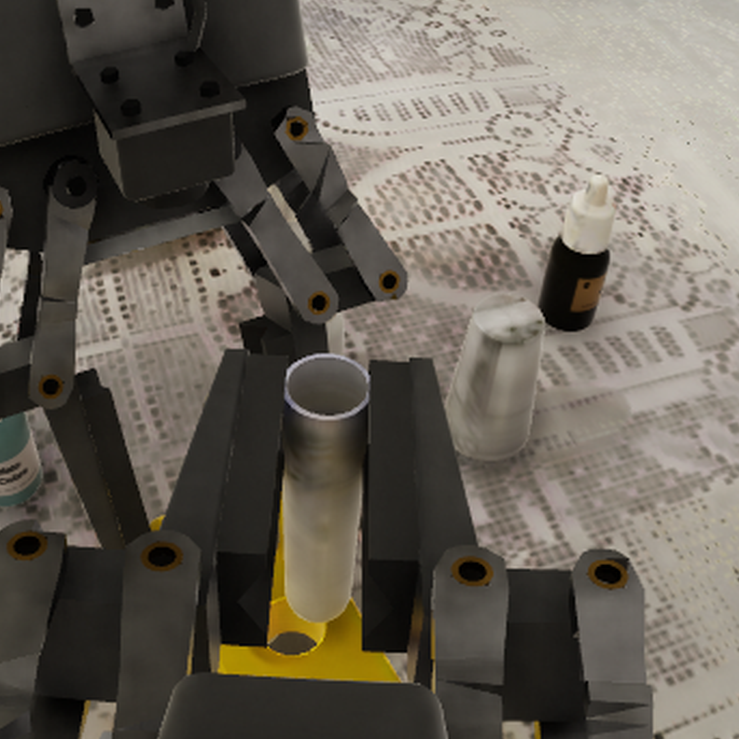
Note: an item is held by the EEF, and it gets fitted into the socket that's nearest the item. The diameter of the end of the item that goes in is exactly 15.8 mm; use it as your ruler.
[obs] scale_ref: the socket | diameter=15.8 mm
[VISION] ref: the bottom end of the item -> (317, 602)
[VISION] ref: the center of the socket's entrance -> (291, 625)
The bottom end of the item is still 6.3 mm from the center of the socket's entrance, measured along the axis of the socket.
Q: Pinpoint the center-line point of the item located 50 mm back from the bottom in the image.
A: (323, 473)
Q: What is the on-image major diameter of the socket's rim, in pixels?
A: 65 px
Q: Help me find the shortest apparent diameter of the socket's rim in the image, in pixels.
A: 56 px
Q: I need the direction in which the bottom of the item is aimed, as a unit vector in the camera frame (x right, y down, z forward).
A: [-0.08, 0.71, 0.70]
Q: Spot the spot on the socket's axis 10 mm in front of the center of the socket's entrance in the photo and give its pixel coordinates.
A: (291, 605)
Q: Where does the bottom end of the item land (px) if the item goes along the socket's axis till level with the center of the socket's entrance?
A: (317, 615)
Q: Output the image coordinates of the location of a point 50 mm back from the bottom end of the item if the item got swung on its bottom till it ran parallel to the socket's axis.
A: (322, 478)
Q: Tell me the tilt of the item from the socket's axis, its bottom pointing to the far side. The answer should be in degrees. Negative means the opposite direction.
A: -1
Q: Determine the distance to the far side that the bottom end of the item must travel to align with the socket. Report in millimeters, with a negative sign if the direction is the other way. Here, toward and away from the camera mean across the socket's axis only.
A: -3
